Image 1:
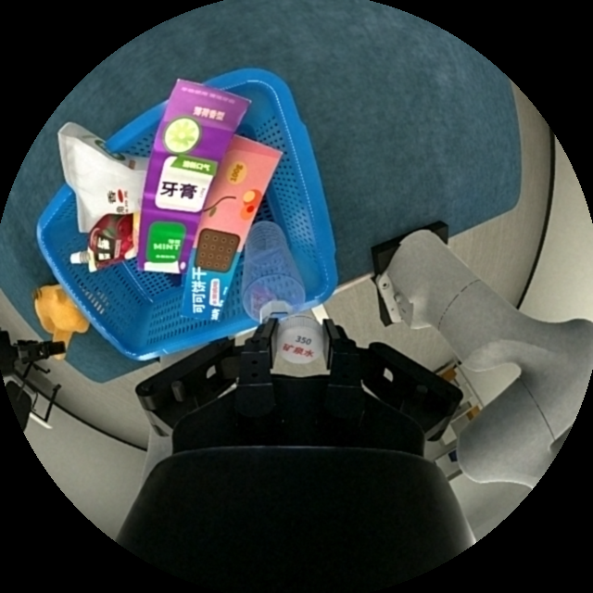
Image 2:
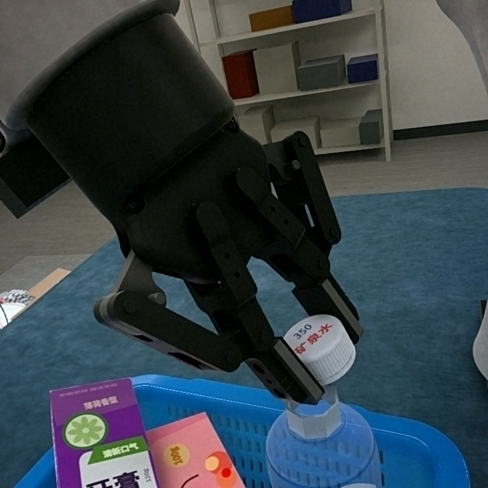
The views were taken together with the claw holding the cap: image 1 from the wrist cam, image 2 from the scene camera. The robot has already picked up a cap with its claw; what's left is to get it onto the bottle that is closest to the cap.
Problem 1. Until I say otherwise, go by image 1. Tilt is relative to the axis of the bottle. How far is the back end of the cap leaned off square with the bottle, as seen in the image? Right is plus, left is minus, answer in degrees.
-10°
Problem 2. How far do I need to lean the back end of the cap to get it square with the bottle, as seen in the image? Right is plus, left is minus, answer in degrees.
10°
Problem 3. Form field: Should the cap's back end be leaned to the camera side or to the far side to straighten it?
The back end should be leaned 13° to the far side.
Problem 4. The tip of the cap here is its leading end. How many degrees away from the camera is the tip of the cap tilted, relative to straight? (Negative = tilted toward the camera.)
13°
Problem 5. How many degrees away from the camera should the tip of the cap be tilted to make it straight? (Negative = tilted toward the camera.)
-13°
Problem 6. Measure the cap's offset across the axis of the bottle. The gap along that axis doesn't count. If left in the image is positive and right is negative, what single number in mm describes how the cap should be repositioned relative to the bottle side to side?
+14.7 mm
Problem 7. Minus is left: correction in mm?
-14.7 mm
